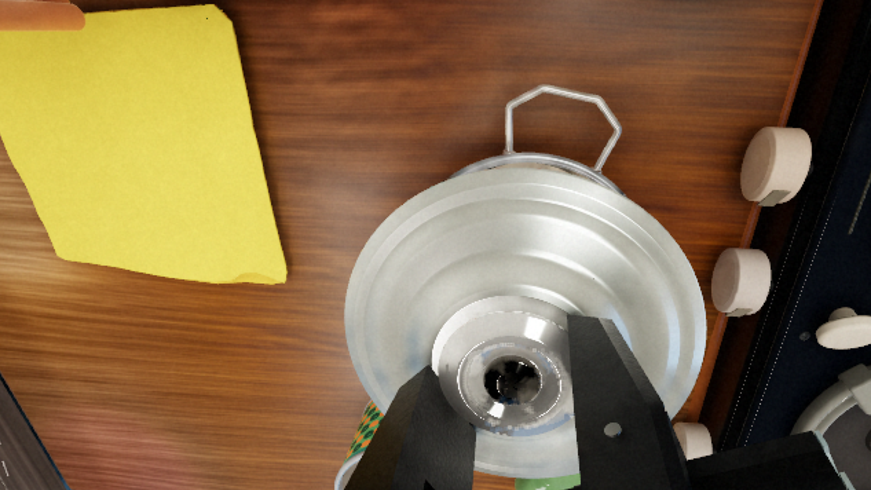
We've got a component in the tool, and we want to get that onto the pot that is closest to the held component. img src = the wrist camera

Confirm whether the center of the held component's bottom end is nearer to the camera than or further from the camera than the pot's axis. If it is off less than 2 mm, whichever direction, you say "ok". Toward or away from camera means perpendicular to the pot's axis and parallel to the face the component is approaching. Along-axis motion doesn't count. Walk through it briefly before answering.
Leading end at (516,346), pot at (522,284)
Gap along the axis ≈ 68.6 mm
Pushed straight on, it lands at (518,249)
Its miss has a component of 35.7 px nearer to the camera
Scale that way ≈ 2.4 px/mm
Offset = 35.7 / 2.4 = 14.9 mm
Final answer: Nearer
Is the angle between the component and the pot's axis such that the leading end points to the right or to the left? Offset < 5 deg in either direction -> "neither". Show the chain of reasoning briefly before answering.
Leading end at (516,346)
10 mm back along its center line: (513,367)
If it were straight, that would be at (516,368)
The difference has a component of 2.6 px to the left
At about 4.11 px/mm, that's 2.6 / 4.11 = 0.6 mm
Its tail end leans asin(0.6 / 10) = 3° that way, so its leading end points to the right
Final answer: neither
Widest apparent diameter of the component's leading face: 358 px
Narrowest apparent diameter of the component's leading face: 306 px
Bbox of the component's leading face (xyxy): [346, 166, 703, 473]
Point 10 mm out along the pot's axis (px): (522,296)
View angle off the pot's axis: 25 deg
